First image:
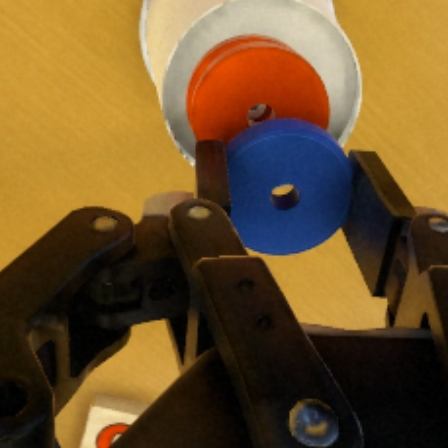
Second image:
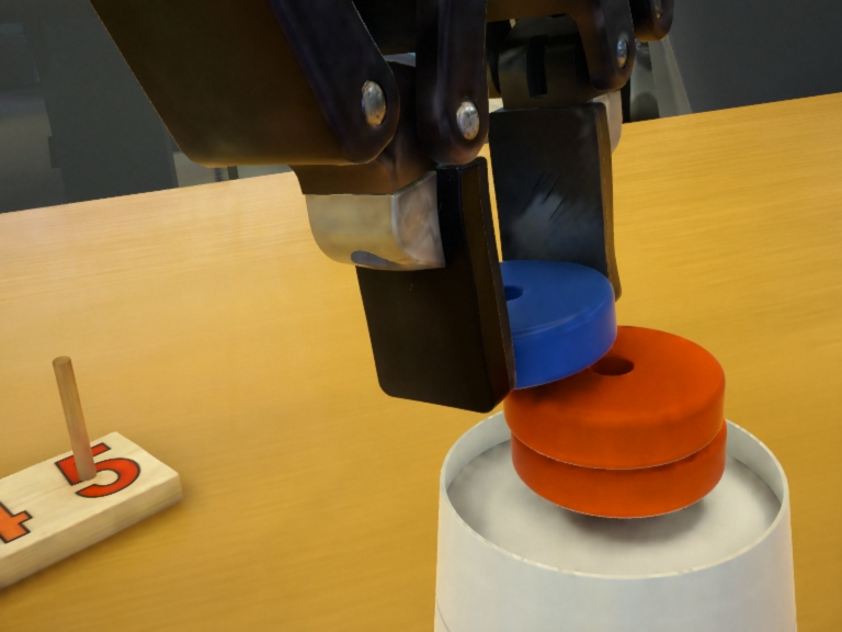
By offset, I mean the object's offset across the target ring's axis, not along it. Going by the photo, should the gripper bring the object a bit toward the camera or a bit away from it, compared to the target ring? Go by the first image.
A bit toward the camera, 17.5 mm.

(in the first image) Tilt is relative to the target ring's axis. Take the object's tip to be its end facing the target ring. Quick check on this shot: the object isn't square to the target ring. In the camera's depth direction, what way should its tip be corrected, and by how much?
Away from the camera, 4.8°

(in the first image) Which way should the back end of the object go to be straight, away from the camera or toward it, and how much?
Toward the camera, 4.8 degrees.

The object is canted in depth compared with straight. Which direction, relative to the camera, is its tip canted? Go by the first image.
Toward the camera
